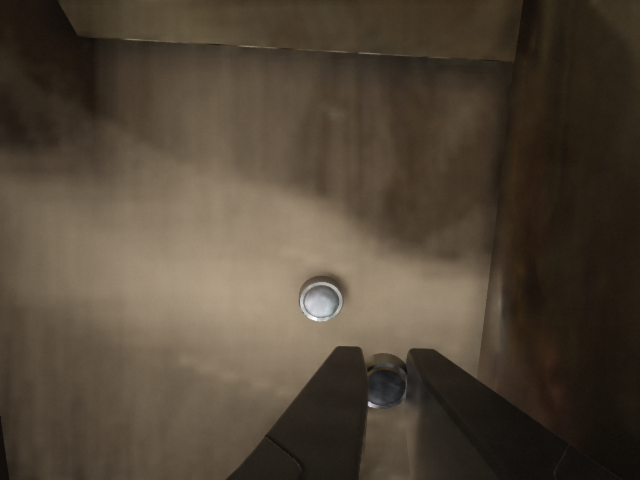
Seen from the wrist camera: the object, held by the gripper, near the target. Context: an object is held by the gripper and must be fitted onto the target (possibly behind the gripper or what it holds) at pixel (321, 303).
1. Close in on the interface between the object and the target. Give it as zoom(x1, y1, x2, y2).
zoom(260, 220, 470, 430)
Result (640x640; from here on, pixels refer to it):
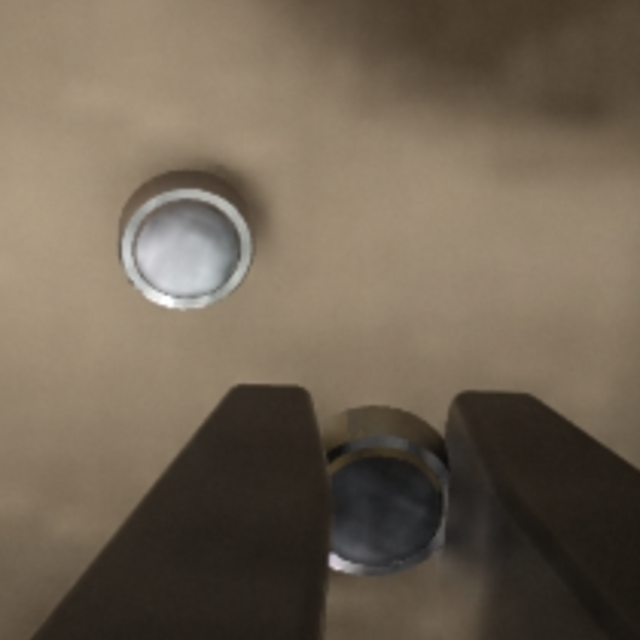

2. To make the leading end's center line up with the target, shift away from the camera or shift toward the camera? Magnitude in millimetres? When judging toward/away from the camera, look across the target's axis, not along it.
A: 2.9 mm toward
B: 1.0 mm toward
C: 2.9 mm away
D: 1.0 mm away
A

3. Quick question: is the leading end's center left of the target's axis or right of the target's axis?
right

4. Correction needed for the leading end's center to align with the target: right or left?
left

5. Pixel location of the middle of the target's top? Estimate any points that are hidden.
(186, 253)

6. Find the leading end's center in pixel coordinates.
(371, 476)

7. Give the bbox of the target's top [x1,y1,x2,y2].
[119, 190, 254, 314]

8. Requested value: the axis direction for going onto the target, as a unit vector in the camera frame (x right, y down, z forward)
[-0.02, -0.32, 0.95]

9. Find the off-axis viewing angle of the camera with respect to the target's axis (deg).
24

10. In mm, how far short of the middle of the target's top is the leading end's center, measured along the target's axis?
24.6 mm

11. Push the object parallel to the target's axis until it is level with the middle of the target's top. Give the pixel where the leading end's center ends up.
(331, 277)

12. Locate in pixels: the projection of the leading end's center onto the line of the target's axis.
(195, 448)

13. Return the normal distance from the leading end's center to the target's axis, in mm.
9.4
